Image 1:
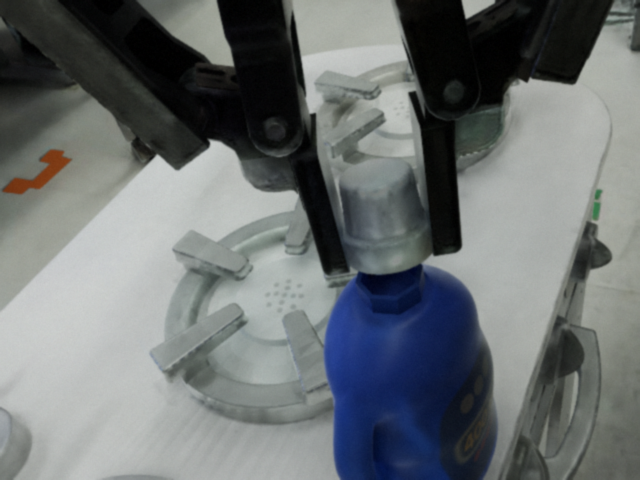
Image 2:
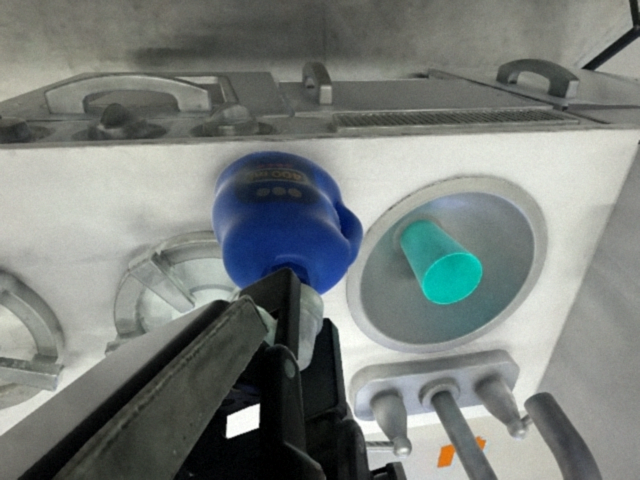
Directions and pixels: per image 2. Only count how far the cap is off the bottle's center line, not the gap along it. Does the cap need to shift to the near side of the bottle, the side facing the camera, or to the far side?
far
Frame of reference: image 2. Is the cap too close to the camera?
Yes.
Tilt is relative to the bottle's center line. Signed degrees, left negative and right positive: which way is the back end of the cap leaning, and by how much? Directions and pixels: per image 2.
-13°
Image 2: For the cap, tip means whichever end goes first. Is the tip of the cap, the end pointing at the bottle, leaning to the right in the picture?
Yes
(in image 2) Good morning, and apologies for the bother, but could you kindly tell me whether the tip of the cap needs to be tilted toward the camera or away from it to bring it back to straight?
Away
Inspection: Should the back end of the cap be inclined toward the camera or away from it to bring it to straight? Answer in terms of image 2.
The back end should be inclined 6° toward the camera.
